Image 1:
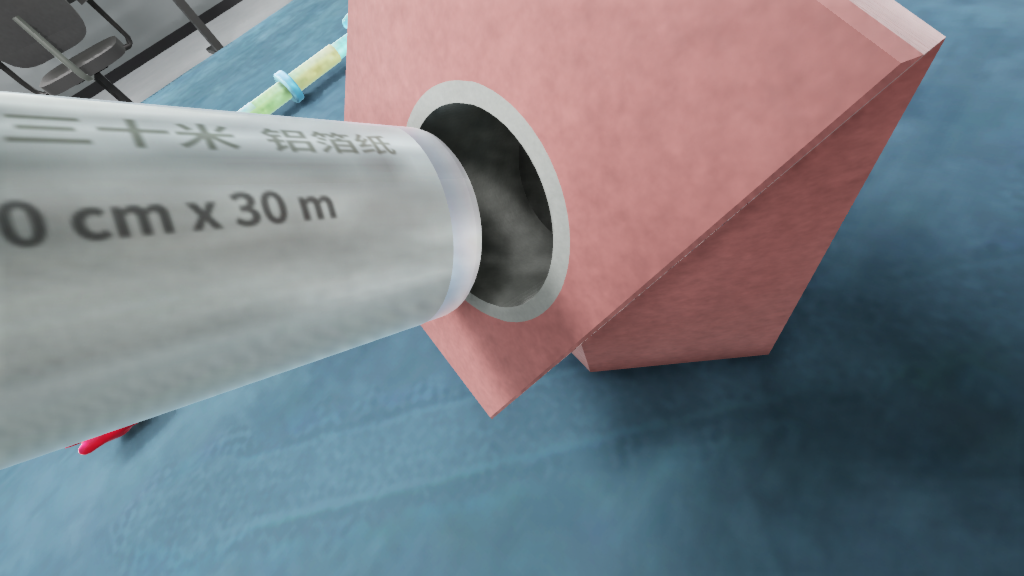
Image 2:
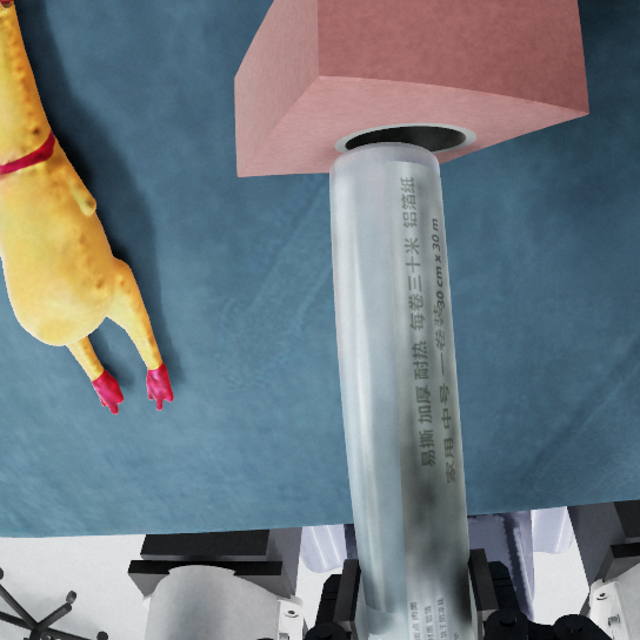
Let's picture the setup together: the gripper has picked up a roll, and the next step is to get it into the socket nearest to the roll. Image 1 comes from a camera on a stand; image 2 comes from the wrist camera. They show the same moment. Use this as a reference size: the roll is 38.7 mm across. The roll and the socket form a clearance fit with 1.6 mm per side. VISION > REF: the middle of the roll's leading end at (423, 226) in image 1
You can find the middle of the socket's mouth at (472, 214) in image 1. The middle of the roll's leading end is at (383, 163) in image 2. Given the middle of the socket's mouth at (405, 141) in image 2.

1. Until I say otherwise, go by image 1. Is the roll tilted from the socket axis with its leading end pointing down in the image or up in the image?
Down

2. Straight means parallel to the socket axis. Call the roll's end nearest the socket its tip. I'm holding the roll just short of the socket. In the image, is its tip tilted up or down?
Down

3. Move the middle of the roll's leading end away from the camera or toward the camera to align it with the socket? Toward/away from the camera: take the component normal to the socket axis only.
Toward

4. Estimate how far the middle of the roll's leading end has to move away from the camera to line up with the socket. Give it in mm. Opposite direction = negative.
-8.7

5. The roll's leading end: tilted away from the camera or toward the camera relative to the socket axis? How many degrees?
Away, 7°

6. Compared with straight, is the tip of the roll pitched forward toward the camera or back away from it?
The tip is pitched back away from the camera.
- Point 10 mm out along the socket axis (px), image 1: (433, 230)
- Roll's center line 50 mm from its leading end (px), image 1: (81, 270)
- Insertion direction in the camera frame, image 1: [0.69, -0.41, 0.60]
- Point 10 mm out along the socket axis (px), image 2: (407, 168)
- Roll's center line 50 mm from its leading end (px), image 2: (392, 298)
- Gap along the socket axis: 6.7 mm
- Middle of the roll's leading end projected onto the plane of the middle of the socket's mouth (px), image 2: (382, 145)
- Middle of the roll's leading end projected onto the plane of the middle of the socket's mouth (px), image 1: (448, 216)
